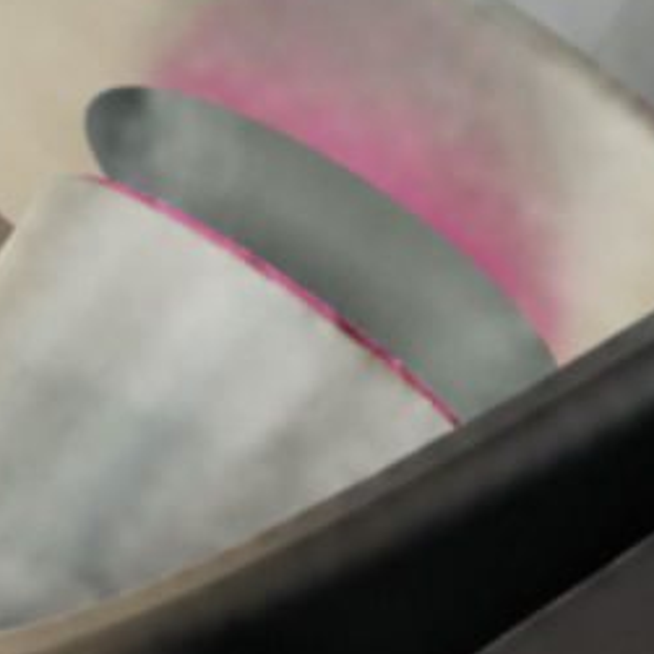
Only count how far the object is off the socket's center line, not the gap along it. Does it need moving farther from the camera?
No.

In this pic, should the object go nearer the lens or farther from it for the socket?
Nearer

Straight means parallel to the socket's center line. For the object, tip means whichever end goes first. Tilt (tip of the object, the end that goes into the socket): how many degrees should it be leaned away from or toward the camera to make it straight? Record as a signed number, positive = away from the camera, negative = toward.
6.1°
